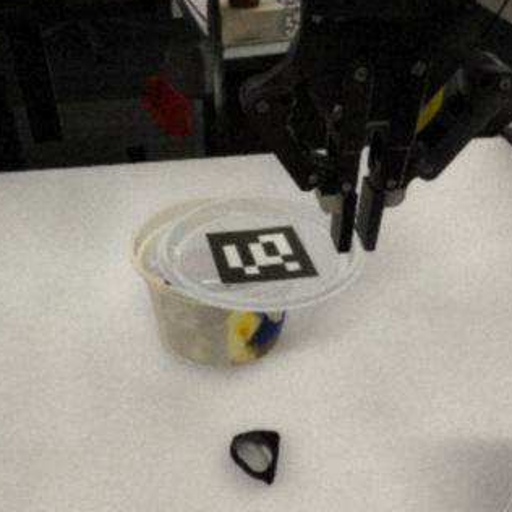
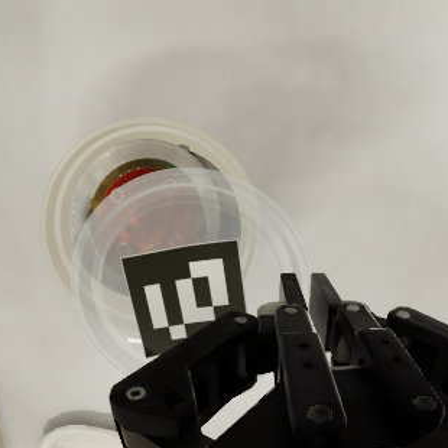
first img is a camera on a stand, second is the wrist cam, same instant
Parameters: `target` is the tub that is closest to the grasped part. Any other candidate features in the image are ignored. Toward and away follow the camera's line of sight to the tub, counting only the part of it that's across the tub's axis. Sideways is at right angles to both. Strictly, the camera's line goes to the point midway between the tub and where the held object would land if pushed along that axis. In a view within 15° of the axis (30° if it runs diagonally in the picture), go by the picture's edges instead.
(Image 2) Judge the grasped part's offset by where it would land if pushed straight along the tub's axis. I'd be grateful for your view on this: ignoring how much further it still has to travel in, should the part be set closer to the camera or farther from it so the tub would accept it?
closer
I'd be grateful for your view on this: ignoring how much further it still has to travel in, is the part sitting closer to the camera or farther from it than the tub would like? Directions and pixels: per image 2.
farther
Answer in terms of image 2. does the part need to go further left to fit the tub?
yes
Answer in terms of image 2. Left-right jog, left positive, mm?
33 mm
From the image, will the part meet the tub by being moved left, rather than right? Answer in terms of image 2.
Yes
